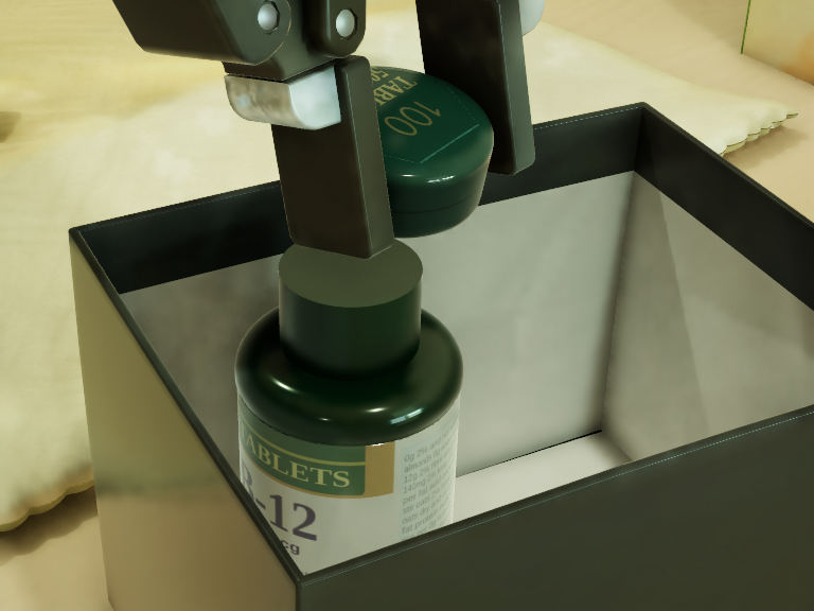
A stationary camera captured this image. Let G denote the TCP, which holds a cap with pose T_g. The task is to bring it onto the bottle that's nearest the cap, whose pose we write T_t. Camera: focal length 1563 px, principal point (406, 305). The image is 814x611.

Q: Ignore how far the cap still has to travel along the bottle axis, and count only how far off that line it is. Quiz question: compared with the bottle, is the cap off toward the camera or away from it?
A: Toward it
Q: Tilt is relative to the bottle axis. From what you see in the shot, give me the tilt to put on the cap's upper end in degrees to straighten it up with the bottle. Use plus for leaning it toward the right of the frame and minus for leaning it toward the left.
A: -7°
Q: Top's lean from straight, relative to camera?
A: 7° toward the camera.
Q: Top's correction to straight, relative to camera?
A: 7° away from the camera.
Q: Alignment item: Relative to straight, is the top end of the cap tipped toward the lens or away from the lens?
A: The top end is tipped 7° toward the lens.
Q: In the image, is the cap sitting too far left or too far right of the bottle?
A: Right
